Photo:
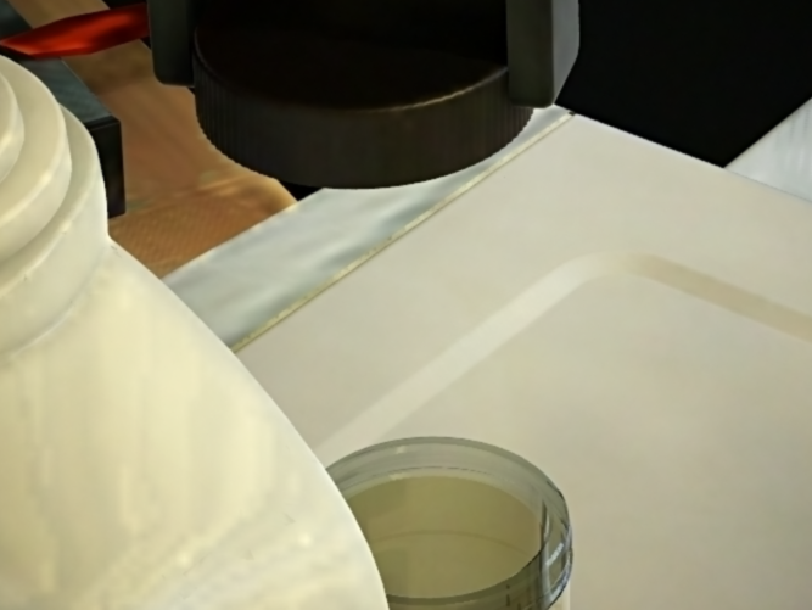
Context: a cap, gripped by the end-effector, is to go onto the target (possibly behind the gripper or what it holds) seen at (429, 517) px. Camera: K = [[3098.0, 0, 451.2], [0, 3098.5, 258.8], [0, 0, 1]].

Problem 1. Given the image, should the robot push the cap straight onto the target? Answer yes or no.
No. Shift the cap 7.6 mm right and 9.0 mm toward the camera. Then slide it straight on.

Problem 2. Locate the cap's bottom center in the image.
[366, 99]

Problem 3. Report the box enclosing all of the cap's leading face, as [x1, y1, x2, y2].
[196, 16, 536, 190]

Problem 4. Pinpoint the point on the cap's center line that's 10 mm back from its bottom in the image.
[363, 41]

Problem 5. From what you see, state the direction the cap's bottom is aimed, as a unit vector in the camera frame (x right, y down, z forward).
[0.03, 0.83, 0.55]

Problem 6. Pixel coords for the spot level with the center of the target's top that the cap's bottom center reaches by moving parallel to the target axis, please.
[381, 485]

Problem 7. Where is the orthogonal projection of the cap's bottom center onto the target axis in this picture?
[418, 128]

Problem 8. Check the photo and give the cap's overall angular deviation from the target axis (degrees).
1
